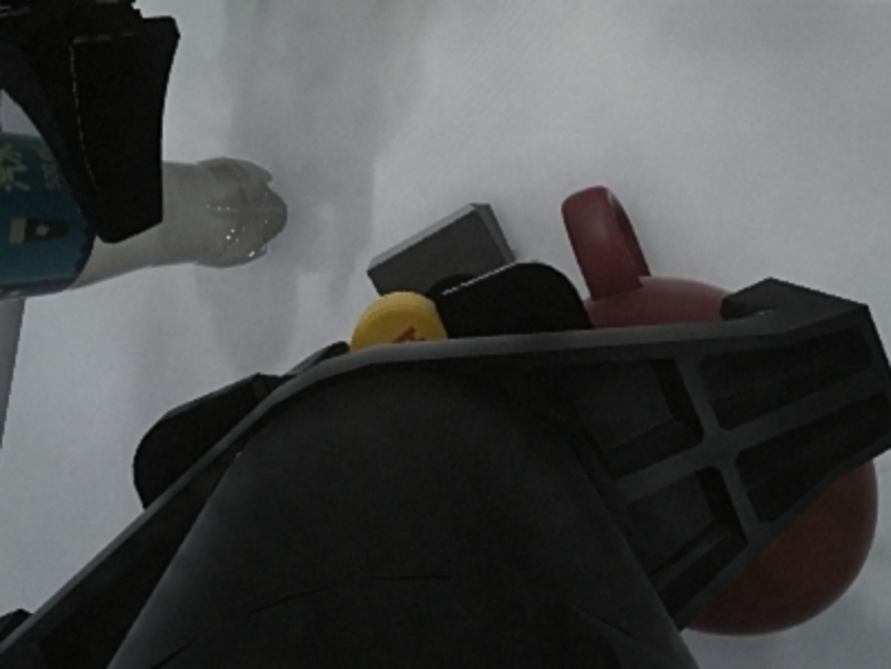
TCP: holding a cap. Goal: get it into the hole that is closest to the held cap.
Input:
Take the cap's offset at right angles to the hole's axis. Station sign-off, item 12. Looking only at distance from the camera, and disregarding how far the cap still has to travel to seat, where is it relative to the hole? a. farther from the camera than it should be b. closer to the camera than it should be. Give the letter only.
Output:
b
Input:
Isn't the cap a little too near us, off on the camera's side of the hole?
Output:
Yes
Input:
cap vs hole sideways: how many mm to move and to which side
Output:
21.4 mm, right
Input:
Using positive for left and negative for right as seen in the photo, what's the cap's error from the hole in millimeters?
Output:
+21.4 mm
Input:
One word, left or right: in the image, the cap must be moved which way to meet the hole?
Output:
right
